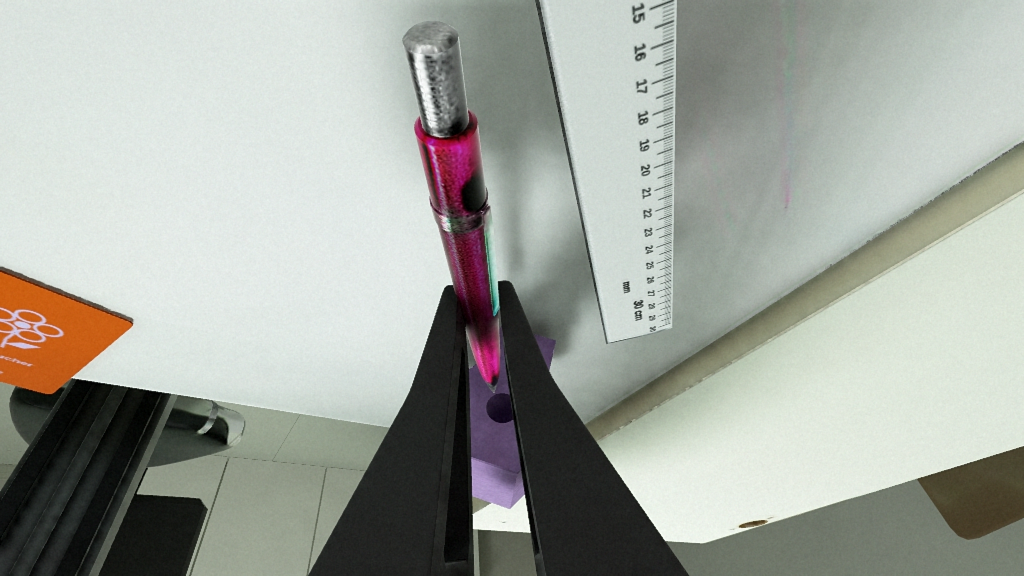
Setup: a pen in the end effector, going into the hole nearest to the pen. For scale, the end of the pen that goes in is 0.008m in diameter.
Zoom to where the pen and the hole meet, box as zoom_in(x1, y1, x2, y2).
zoom_in(440, 320, 550, 430)
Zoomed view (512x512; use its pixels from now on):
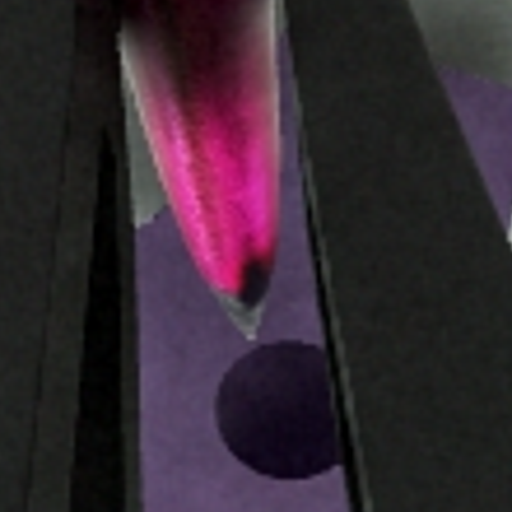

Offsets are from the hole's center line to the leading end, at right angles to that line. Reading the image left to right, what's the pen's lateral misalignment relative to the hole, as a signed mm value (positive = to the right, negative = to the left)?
-4.1 mm

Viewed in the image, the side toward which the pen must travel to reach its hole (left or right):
Right

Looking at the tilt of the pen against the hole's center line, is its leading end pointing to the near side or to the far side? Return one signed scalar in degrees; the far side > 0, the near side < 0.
12

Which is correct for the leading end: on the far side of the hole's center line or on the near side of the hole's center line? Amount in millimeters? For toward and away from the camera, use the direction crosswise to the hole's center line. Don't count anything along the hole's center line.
3.4 mm to the far side

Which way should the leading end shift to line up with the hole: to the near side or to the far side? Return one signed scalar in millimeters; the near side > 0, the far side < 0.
3.4

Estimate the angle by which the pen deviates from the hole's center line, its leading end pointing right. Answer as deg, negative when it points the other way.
4

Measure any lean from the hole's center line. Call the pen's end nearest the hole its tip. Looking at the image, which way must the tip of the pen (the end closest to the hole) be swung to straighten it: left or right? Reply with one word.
left

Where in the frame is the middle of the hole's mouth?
[290, 408]

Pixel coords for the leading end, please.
[250, 333]

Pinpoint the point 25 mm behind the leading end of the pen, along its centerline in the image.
[233, 238]

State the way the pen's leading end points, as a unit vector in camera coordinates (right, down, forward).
[0.02, 0.50, 0.86]

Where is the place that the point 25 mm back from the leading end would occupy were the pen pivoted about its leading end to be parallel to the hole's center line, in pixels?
[261, 180]

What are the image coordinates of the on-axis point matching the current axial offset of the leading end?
[293, 371]

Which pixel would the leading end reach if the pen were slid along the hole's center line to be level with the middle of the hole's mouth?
[248, 370]
